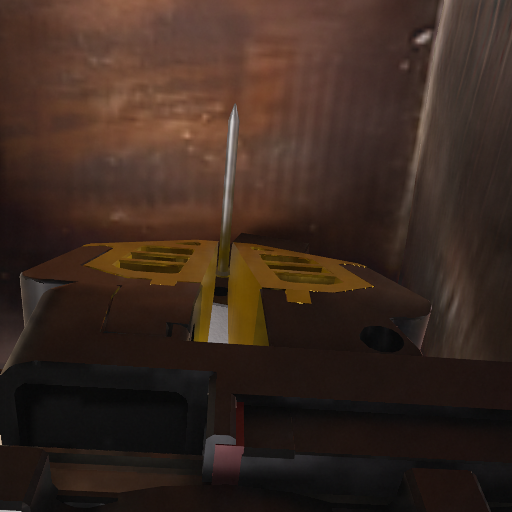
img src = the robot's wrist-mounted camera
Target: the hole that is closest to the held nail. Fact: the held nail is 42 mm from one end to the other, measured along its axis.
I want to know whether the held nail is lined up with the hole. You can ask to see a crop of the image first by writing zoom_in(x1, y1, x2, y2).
zoom_in(110, 140, 360, 390)
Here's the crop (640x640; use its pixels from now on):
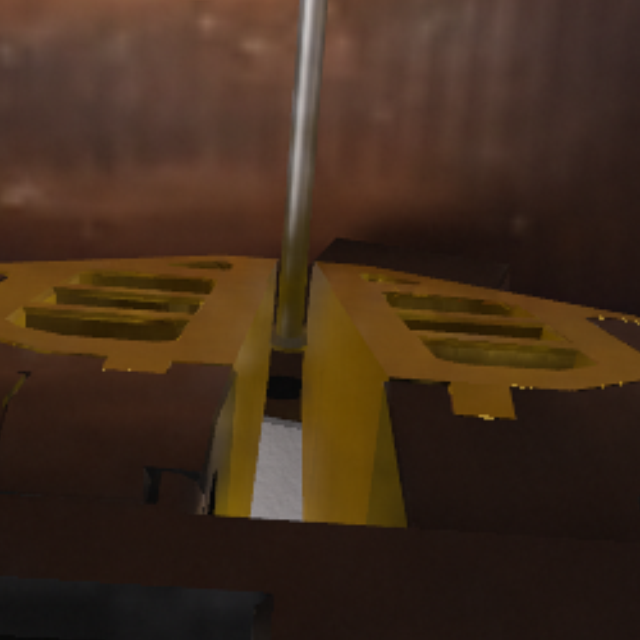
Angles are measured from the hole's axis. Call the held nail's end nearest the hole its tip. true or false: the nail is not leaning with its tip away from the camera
false
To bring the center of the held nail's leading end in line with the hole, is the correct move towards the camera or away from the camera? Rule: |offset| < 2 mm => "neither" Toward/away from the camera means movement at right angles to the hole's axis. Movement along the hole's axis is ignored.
away
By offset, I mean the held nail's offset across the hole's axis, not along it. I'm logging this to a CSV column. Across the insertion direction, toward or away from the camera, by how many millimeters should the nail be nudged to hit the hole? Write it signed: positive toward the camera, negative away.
-6
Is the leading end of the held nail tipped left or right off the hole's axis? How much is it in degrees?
0°
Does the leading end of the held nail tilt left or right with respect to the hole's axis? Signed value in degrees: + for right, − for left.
0
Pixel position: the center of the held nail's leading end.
(288, 339)
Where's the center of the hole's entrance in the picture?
(280, 387)
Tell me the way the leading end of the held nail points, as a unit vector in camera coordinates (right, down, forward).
[-0.09, 0.89, 0.45]
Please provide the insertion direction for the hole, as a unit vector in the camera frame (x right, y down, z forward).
[-0.08, 0.94, 0.34]
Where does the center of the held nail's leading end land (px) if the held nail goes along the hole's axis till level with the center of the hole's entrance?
(283, 410)
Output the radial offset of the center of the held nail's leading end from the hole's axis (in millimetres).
6 mm
